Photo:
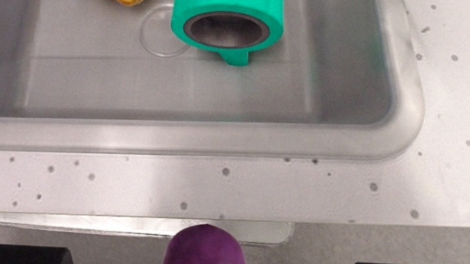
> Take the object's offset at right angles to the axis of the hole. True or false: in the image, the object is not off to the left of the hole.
False
